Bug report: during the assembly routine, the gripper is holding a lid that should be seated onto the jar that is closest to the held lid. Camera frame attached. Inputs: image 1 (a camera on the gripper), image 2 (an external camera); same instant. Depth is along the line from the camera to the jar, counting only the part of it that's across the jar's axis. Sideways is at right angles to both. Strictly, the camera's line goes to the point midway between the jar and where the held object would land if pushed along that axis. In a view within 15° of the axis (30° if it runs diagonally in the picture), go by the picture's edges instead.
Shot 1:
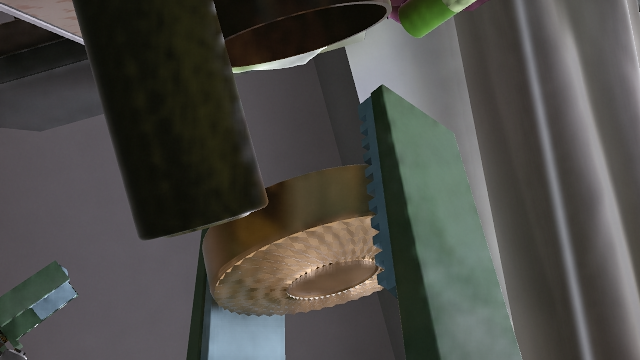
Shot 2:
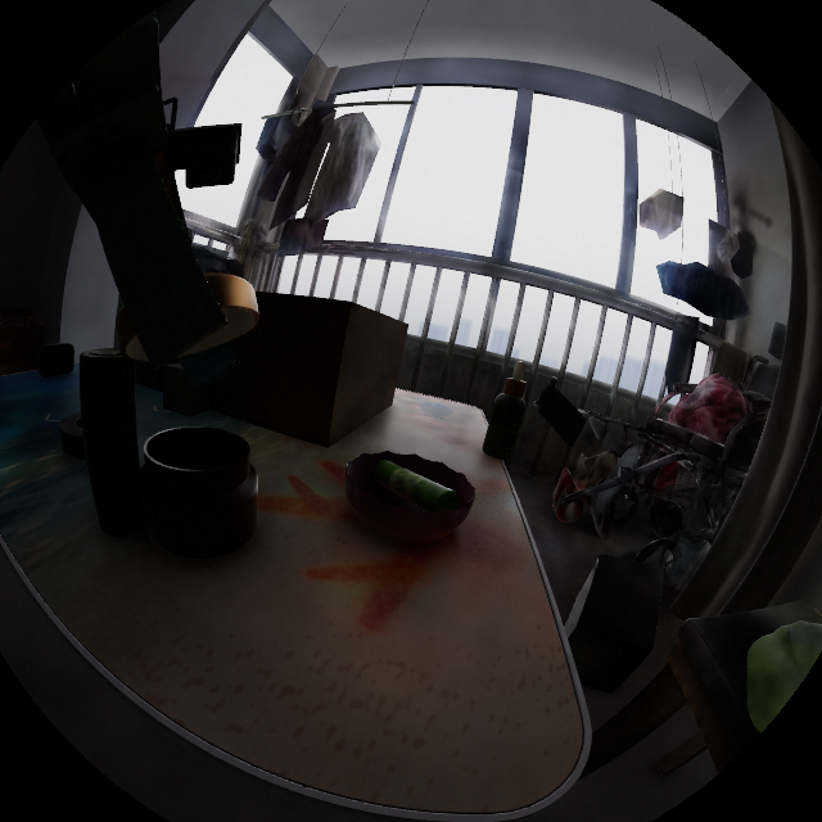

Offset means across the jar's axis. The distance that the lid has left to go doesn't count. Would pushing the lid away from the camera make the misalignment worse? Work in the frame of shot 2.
No
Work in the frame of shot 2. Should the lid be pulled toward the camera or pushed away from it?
pushed
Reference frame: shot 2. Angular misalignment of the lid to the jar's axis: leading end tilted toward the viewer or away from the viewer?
Toward
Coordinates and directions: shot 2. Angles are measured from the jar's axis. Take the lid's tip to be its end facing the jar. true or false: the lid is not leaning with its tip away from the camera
true
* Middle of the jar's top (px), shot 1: (295, 37)
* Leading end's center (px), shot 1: (318, 225)
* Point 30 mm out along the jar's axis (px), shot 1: (329, 161)
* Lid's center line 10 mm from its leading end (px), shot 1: (329, 264)
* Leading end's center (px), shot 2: (190, 337)
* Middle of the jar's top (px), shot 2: (196, 445)
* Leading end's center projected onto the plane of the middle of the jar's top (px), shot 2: (186, 450)
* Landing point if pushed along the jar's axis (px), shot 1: (269, 45)
